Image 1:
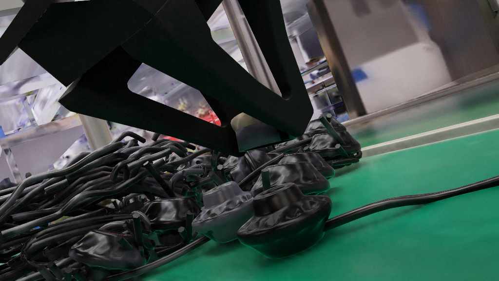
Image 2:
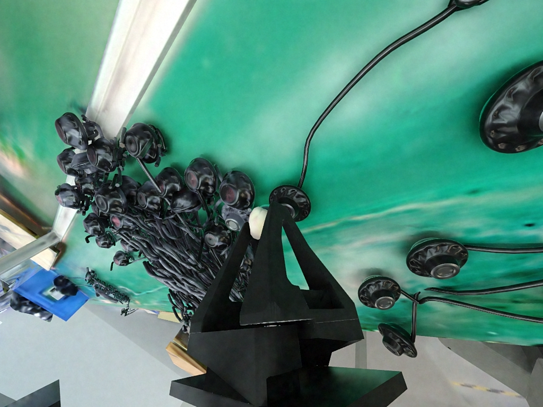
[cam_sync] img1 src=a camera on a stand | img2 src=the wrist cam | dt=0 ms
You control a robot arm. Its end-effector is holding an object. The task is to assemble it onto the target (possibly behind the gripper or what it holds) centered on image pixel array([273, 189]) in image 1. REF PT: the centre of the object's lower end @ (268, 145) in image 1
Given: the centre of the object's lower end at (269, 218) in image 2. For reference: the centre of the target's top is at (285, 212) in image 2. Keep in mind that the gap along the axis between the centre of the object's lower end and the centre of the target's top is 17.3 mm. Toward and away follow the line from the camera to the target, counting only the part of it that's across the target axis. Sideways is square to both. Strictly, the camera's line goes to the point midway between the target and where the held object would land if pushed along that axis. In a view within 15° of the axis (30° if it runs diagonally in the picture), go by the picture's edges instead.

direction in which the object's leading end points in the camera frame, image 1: [0.23, 0.97, -0.06]
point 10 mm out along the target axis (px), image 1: (264, 166)
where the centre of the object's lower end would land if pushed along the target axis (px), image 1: (283, 183)
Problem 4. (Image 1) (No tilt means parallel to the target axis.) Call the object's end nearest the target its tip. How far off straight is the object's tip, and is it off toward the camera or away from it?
5°, toward the camera
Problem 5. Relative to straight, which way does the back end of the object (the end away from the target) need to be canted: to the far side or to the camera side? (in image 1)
Camera side
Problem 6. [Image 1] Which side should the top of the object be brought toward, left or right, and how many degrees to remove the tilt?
Left, 8°
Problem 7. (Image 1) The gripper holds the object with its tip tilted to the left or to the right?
The tip is tilted to the left.
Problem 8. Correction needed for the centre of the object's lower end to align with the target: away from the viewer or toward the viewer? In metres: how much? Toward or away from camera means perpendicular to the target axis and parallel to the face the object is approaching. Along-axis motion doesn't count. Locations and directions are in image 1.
toward, 0.0073 m
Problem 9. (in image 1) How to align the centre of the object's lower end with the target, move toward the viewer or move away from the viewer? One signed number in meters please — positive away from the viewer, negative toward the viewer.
-0.0073
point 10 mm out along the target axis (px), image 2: (281, 219)
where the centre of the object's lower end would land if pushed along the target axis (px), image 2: (277, 206)
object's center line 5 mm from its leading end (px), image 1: (265, 133)
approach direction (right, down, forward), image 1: [0.37, 0.93, 0.01]
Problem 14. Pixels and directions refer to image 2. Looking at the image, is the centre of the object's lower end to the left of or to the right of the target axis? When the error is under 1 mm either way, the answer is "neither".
left
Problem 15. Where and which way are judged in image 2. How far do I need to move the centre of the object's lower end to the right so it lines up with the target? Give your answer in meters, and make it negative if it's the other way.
+0.0087
